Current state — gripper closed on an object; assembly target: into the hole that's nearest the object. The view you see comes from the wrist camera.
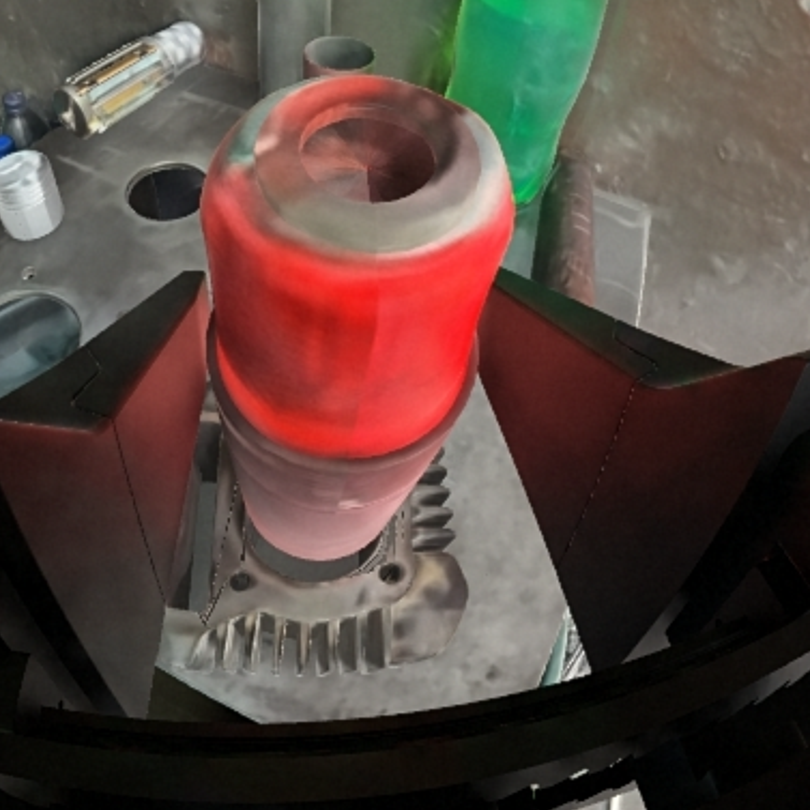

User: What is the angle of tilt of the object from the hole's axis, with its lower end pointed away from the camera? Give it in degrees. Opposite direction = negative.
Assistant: 4

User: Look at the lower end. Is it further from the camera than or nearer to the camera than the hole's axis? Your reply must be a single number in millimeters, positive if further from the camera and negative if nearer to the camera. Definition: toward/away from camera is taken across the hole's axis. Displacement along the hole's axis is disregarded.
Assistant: 0.2
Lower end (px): (319, 488)
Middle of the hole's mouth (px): (314, 517)
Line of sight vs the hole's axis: 17 degrees
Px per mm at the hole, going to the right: 2.9

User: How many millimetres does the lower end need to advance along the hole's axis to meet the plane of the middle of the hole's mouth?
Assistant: Can't tell exactly at this size: about 11 to 35 mm. A closer look would help.
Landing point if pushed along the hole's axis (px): (314, 516)
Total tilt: 4 degrees
